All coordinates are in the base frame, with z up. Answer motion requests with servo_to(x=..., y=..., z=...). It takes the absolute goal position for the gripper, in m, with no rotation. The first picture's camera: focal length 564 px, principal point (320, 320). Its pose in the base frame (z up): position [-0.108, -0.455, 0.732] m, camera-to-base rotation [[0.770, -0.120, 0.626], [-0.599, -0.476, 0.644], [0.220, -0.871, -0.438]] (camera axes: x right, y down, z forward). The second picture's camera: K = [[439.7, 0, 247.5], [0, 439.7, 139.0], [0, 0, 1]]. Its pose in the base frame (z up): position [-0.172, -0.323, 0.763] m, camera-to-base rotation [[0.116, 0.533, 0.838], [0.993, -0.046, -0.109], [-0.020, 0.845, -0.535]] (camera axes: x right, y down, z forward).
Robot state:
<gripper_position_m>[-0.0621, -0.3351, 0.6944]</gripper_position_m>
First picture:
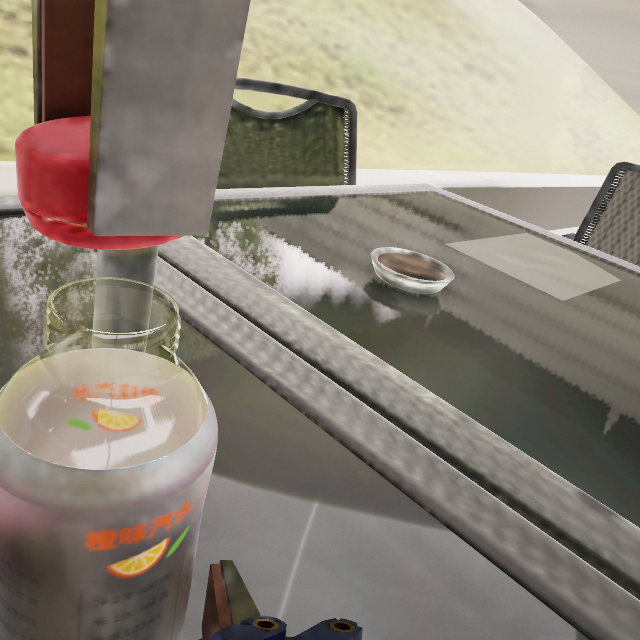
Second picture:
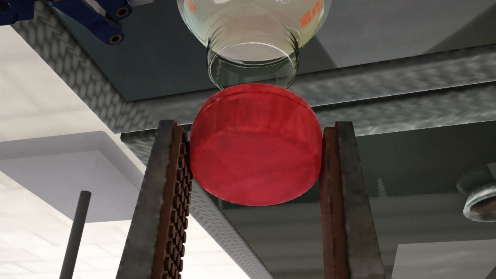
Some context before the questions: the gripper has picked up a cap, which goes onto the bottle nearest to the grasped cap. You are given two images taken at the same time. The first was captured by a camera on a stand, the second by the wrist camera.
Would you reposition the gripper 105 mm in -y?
servo_to(x=-0.0621, y=-0.4401, z=0.6944)
